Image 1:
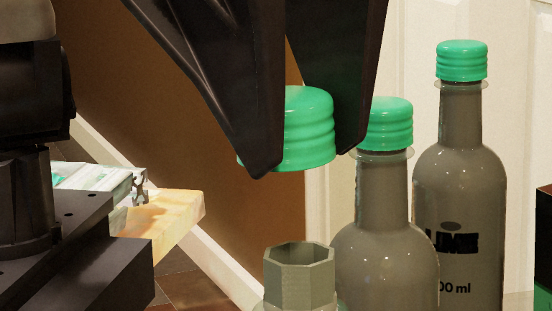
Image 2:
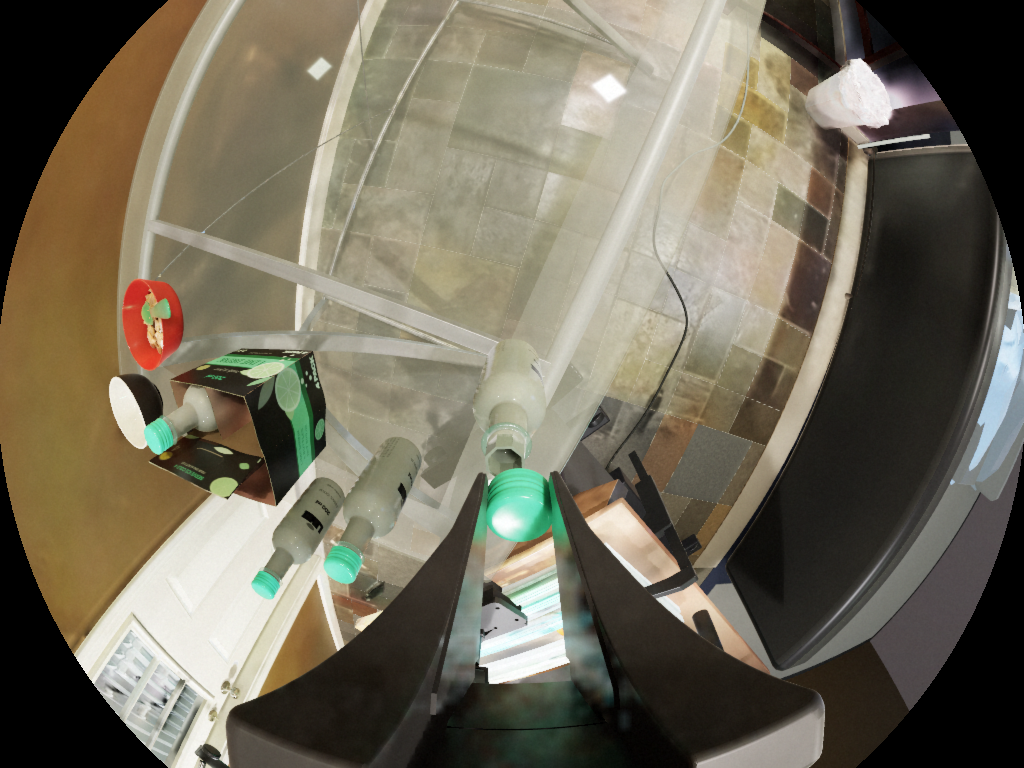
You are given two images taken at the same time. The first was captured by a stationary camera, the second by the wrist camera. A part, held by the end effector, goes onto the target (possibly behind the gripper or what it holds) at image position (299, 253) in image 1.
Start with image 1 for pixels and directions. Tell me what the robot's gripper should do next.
Move the part 2.7 mm to the right and 8.1 mm further from the camera. Then guide it straight on.
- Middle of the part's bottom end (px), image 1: (286, 157)
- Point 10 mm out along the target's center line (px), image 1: (298, 218)
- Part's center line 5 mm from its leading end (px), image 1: (285, 139)
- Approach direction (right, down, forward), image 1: [0.03, 0.96, 0.29]
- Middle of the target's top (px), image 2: (505, 463)
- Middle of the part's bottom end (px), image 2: (519, 493)
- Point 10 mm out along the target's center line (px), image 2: (504, 475)
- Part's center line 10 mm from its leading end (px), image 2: (519, 509)
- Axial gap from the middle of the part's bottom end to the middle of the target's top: 29.8 mm
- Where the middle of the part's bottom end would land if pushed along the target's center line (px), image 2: (519, 454)
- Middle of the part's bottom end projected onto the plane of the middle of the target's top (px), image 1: (289, 265)

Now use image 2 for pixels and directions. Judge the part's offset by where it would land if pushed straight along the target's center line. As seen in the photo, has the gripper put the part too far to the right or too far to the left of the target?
It has put it too far to the right.

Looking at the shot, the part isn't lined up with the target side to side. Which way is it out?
Right
